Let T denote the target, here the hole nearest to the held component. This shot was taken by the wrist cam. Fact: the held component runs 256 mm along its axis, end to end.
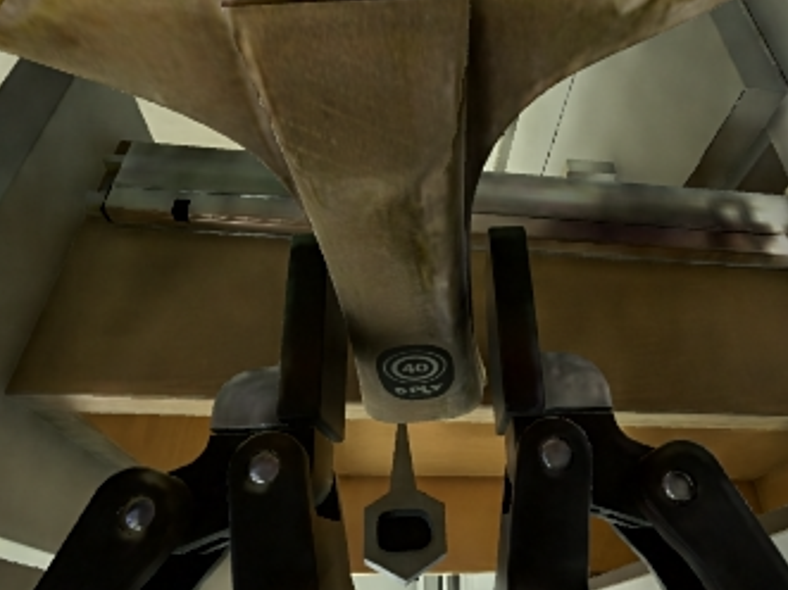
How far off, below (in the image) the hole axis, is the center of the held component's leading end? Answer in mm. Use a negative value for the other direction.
1.6

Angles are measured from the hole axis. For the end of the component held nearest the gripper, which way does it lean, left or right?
left

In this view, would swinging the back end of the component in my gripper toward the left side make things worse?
Yes

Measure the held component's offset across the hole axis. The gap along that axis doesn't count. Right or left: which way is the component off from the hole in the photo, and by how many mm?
Right, 4.1 mm

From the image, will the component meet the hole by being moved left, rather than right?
Yes
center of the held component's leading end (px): (424, 382)
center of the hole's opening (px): (405, 529)
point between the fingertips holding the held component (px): (413, 252)
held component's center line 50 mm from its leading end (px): (408, 269)
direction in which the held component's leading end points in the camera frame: [-0.01, 0.52, 0.86]

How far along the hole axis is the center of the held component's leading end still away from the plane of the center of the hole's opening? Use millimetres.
Unclear when looking along the axis: probably 191 to 227 mm. A side view would settle it.
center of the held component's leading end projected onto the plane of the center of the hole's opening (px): (411, 532)
